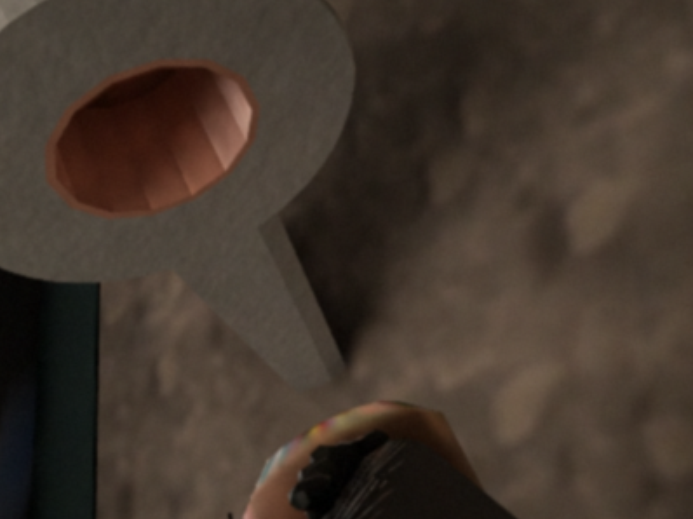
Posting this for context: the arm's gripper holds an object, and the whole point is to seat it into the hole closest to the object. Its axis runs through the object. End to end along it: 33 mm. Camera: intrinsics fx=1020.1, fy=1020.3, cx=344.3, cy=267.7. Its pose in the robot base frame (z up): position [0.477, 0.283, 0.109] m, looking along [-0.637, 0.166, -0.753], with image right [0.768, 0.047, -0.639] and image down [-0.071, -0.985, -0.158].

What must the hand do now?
Swing the object's tail end 6 deg towards the camera, pivoting on its leading end. Shift the object 2.9 mm left. Then push it straight in.
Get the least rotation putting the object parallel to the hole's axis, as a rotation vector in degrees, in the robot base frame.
[-4, -3, 3]
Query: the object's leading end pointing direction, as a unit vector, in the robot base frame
[-0.53, 0.84, 0.09]
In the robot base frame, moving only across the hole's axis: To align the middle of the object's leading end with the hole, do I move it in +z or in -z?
+z
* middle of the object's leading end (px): (333, 440)
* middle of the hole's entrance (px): (155, 143)
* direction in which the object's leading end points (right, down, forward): [-0.43, -0.80, 0.42]
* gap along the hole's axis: 32.7 mm
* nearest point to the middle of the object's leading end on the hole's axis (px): (297, 458)
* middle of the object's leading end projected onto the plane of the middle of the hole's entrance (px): (186, 130)
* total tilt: 6 deg
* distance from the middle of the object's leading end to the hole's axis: 2.9 mm
